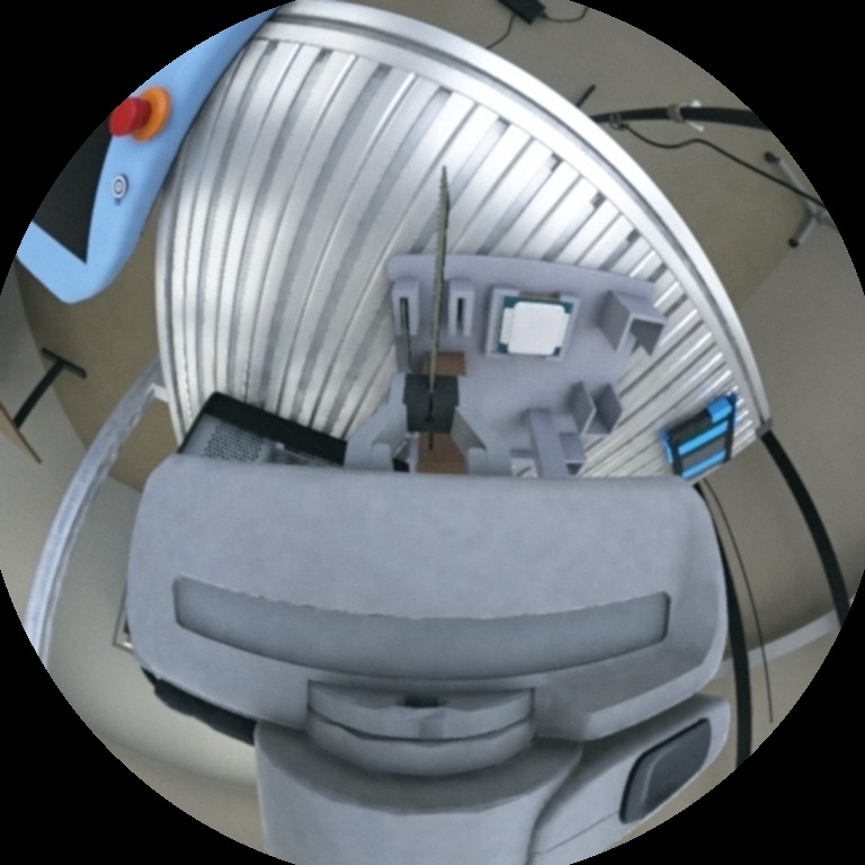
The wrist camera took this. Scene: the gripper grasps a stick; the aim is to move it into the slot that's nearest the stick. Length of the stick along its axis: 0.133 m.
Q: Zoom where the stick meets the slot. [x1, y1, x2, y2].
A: [290, 220, 650, 580]
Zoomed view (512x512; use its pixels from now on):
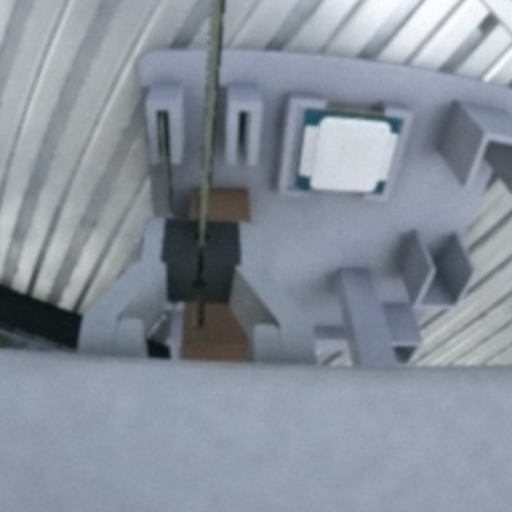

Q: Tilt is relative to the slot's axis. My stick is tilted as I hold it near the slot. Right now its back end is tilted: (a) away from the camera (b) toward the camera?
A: b

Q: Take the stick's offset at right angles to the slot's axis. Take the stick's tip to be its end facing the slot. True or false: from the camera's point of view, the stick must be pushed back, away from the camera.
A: True

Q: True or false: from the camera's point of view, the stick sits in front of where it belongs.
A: True

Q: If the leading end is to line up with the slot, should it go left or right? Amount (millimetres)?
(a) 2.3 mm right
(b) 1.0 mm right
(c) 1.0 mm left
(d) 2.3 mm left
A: a

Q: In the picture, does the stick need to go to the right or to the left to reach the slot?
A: It needs to go to the right.

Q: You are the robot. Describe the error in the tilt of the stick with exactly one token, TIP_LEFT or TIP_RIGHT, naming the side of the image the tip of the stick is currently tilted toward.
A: TIP_LEFT

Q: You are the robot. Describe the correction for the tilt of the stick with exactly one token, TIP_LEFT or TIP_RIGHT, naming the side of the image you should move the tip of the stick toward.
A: TIP_RIGHT

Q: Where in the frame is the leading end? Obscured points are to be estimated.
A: (196, 315)

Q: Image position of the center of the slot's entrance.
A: (201, 299)

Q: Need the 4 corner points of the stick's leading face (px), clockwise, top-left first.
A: (195, 283), (198, 283), (196, 351), (192, 350)

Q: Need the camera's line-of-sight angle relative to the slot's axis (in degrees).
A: 41°

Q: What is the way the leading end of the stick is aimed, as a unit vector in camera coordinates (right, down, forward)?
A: [-0.04, 0.52, 0.85]

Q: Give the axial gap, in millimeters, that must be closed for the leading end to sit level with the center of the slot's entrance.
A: 9.8 mm

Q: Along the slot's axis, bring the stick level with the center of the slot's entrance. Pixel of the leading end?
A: (196, 330)

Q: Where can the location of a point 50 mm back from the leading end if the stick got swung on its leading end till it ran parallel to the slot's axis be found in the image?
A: (193, 213)
